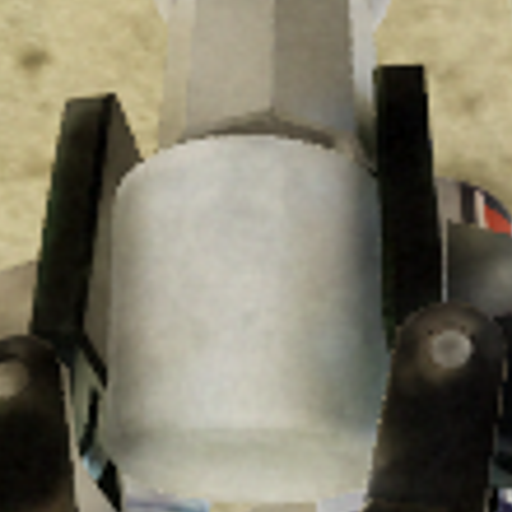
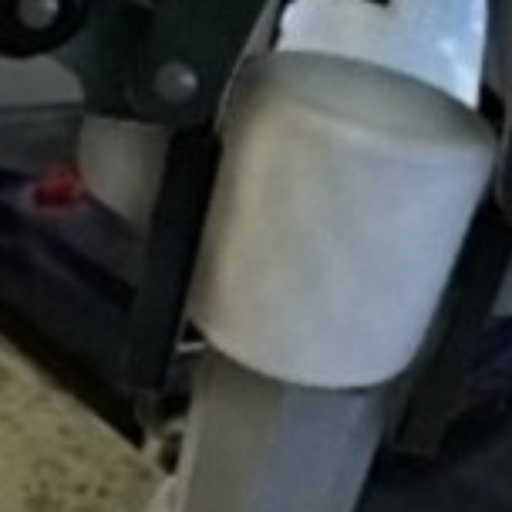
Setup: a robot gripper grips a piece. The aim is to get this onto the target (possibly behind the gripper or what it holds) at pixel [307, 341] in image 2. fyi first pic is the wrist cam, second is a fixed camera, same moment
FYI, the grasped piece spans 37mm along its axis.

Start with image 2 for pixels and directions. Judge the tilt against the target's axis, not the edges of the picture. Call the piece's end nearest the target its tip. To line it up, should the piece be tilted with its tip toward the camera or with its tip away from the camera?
Tilt it 8° with its tip toward the camera.

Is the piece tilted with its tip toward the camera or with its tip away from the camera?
It's tilted 8° with its tip away from the camera.
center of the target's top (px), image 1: (267, 184)
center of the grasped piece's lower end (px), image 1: (251, 200)
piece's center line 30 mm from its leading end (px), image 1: (248, 418)
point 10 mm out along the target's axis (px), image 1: (266, 246)
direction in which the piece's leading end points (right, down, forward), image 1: [-0.02, -0.82, 0.57]
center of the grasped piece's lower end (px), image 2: (299, 320)
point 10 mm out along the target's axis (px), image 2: (325, 281)
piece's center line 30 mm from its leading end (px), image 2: (355, 135)
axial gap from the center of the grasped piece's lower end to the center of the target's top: 2.8 mm
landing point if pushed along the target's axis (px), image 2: (294, 336)
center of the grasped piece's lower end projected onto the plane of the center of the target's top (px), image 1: (251, 183)

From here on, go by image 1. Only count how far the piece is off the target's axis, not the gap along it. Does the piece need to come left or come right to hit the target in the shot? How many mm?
Right, 2.1 mm

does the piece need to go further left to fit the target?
no
